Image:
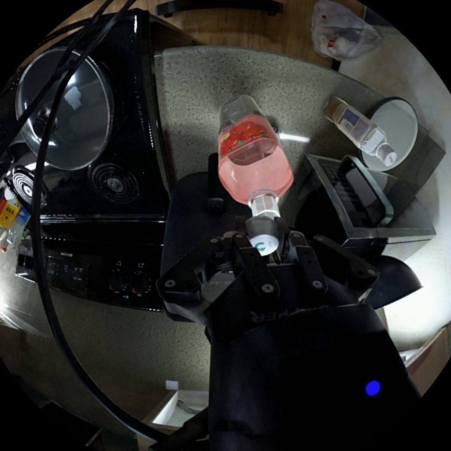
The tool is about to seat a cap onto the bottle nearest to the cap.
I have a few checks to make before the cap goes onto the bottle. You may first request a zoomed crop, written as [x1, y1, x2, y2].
[220, 170, 320, 270]
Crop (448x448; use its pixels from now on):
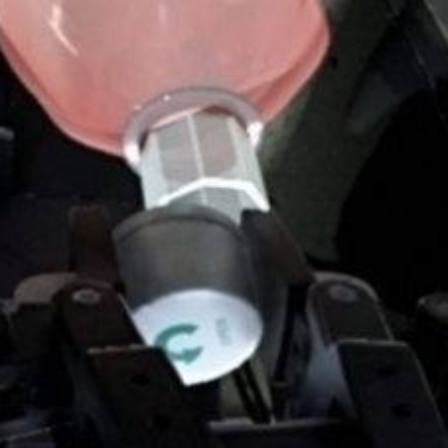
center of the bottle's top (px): (209, 218)
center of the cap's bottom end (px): (174, 256)
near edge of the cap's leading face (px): (162, 202)
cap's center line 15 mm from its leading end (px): (183, 309)
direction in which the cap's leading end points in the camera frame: [0.00, -0.71, 0.71]
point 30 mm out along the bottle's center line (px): (232, 341)
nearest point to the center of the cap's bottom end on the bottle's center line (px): (213, 240)
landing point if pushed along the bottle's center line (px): (170, 234)
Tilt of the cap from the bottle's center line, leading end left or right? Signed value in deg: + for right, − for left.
-1
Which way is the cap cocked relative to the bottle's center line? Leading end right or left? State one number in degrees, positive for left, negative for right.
1
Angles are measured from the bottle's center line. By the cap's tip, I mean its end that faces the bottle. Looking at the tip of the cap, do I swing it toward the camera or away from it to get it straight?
Toward
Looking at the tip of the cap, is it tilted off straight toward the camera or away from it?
Away
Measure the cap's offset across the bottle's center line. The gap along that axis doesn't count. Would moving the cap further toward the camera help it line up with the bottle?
Yes
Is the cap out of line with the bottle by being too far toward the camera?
No
